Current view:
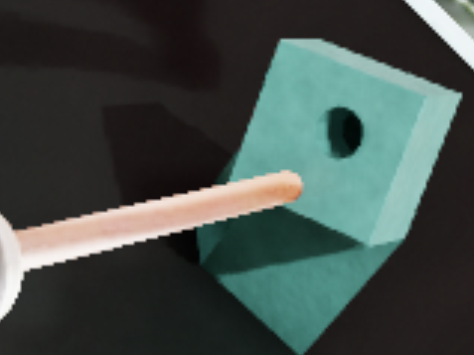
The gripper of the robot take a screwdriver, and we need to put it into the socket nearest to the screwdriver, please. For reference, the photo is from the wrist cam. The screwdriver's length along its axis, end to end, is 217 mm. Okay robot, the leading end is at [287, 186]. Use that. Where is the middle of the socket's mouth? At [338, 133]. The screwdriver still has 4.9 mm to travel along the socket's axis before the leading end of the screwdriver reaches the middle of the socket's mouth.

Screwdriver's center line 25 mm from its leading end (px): [229, 196]
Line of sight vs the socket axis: 22.6 deg
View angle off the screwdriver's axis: 23.5 deg
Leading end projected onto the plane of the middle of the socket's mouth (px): [298, 184]
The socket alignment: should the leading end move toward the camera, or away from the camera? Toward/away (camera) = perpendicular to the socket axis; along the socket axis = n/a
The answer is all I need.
Toward
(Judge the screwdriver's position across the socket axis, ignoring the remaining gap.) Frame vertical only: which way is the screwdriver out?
Toward the bottom
